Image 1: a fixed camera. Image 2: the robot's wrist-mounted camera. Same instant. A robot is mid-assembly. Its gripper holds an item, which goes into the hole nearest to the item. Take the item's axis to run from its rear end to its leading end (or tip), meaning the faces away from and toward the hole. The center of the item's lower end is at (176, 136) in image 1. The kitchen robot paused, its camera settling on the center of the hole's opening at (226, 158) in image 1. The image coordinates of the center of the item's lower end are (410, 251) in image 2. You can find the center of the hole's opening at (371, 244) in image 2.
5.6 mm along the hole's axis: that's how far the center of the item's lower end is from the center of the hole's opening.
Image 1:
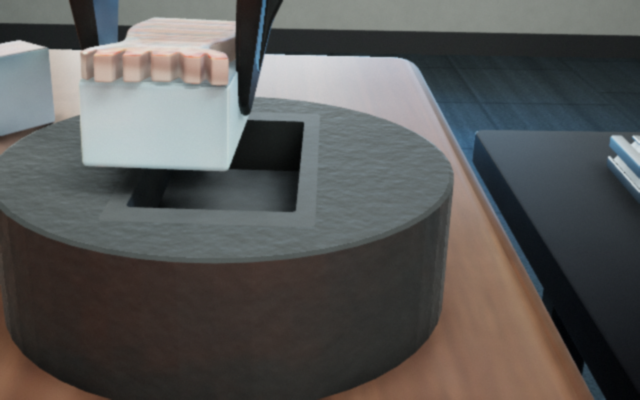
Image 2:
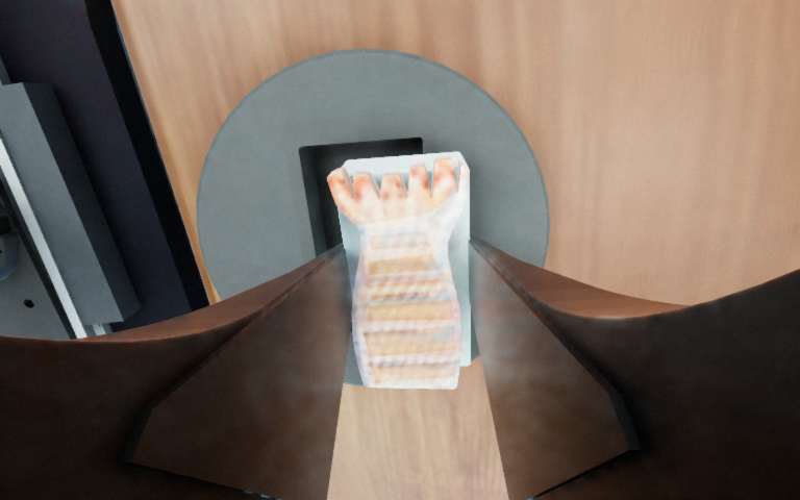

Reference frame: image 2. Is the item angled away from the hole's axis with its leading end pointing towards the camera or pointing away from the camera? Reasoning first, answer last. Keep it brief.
Leading end at (410, 251)
20 mm back along its center line: (409, 279)
If it were straight, that would be at (409, 274)
The difference has a component of 4.7 px away from the camera
At about 3.01 px/mm, that's 4.7 / 3.01 = 1.6 mm
Its rear end leans asin(1.6 / 20) = 5° that way, so its leading end points towards the camera
Final answer: towards

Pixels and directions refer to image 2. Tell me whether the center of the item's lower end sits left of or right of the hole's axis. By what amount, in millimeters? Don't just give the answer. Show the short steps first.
Leading end at (410, 251), hole at (371, 244)
Gap along the axis ≈ 5.6 mm
Pushed straight in, it lands at (410, 246)
Its miss has a component of 38.9 px right
Scale that way ≈ 2.74 px/mm
Offset = 38.9 / 2.74 = 14.2 mm
Final answer: 14.2 mm right
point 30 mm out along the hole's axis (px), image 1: (225, 54)
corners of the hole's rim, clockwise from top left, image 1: (173, 117), (304, 121), (295, 212), (125, 207)
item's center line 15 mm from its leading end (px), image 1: (176, 84)
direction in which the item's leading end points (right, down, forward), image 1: [-0.04, 0.95, 0.31]
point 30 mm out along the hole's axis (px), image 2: (360, 278)
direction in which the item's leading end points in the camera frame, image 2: [0.04, -0.42, 0.91]
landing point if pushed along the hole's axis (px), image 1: (177, 155)

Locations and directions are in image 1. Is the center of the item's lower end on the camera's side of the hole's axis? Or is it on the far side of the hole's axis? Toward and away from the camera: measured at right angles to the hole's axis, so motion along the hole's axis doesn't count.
far side

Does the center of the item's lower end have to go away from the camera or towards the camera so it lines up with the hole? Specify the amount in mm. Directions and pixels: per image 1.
3.5 mm towards

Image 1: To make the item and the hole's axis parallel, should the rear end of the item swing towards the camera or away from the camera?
towards
